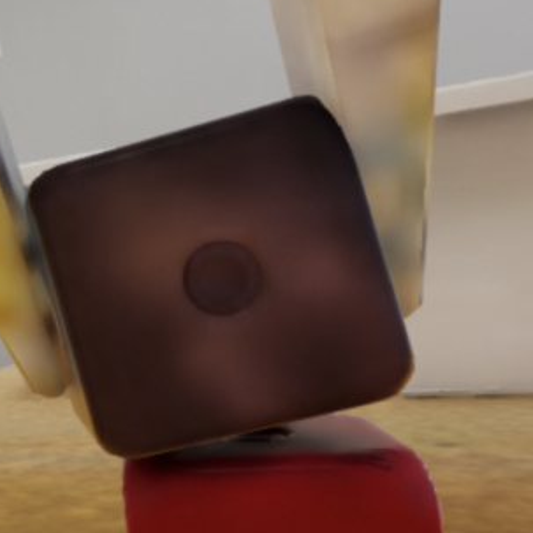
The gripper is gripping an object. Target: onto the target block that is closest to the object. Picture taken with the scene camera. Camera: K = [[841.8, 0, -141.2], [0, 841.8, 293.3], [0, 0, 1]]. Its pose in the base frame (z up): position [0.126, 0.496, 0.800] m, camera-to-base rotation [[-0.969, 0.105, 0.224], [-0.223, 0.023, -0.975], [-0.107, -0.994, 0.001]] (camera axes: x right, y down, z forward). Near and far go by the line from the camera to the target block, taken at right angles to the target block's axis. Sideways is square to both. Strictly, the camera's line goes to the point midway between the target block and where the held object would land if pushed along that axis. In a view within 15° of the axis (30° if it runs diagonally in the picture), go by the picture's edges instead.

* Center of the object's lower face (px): (224, 413)
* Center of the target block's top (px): (252, 433)
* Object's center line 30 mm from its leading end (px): (161, 194)
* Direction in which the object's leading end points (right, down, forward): [0.26, 0.97, -0.05]
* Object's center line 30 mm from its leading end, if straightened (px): (199, 186)
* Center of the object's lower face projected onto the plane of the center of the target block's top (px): (226, 435)
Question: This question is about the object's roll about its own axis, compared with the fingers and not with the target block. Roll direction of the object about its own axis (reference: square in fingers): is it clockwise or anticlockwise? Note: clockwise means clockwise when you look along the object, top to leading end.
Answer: Anticlockwise
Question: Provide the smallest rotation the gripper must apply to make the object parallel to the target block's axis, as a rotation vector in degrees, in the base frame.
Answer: [-1, -9, 0]
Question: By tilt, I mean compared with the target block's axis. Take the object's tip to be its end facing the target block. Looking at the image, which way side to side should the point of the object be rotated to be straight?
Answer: Left
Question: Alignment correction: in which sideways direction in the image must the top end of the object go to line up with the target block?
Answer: Right
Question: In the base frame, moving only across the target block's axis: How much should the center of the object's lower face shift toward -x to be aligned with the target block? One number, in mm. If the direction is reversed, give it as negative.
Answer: 3.2
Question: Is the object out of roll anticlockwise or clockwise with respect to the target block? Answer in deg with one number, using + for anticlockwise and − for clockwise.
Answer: 10
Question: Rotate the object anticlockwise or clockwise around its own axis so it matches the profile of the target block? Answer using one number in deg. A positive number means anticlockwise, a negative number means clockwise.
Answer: -10
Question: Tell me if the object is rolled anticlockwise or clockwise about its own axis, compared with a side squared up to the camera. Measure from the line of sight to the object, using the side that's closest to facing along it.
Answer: Anticlockwise
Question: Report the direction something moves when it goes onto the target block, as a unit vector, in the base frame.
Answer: [0.00, 0.00, -1.00]
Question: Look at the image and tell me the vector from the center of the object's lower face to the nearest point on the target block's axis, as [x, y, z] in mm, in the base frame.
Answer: [-3.2, 0.0, 0.0]
